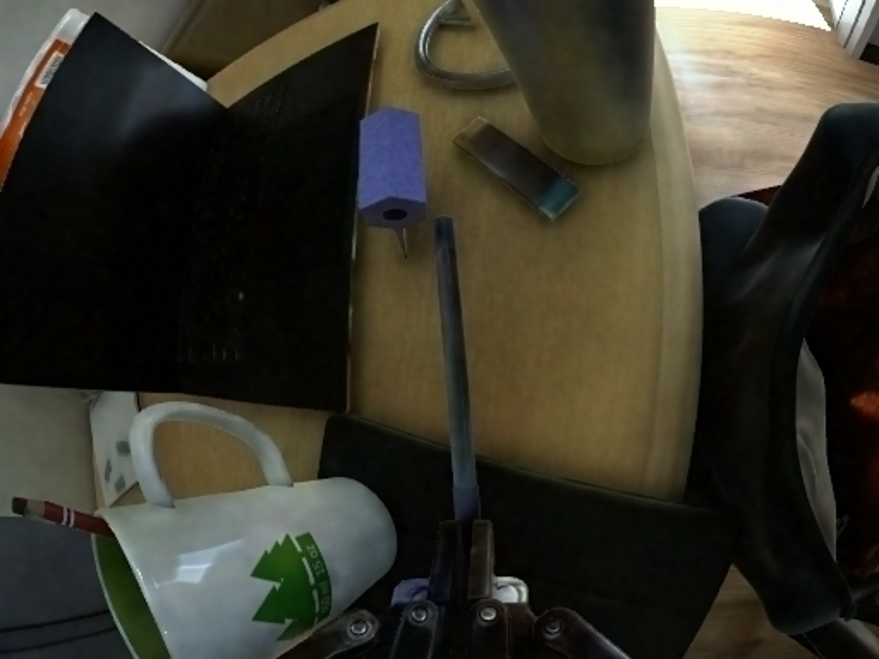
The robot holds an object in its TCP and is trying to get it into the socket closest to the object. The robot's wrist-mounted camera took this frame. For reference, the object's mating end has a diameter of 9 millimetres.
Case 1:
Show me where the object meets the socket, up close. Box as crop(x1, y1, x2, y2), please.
crop(350, 150, 560, 360)
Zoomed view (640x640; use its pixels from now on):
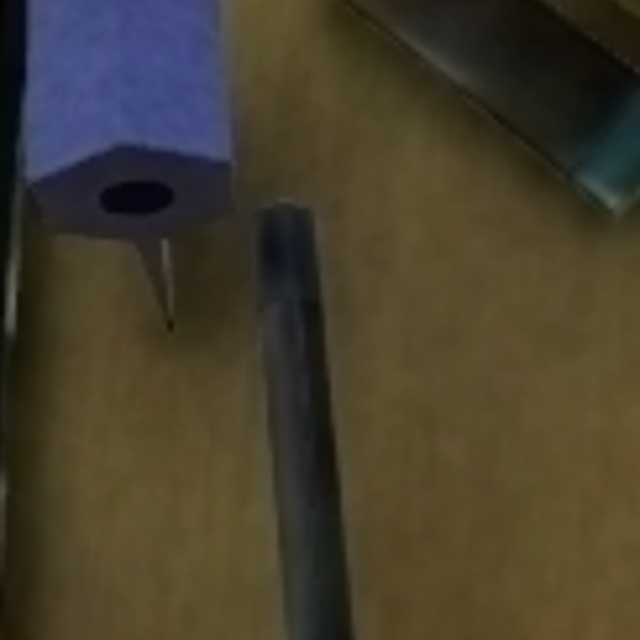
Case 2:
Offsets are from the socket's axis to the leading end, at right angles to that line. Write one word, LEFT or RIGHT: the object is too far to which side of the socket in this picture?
RIGHT
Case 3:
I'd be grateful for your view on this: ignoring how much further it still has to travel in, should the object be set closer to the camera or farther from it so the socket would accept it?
farther
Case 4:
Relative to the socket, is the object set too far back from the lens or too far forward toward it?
Too far forward toward the lens, 12.4 mm.
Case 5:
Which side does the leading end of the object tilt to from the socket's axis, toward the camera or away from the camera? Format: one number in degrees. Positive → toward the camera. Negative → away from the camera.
-0.3
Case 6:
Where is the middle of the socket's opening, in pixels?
[136, 198]
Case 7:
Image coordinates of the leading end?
[281, 212]
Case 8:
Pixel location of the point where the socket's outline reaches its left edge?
[98, 202]
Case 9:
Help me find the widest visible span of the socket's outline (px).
78 px
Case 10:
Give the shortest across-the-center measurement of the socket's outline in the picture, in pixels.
36 px
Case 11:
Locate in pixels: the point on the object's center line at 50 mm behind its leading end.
[313, 557]
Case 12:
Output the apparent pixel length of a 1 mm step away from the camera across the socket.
3.0
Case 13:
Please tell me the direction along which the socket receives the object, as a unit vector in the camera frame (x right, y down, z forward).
[-0.09, -0.98, 0.18]
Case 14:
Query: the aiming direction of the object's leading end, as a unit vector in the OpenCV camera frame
[-0.08, -0.98, 0.18]
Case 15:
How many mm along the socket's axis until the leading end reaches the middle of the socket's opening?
10.7 mm
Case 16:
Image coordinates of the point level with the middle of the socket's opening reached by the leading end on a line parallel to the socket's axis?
[275, 148]
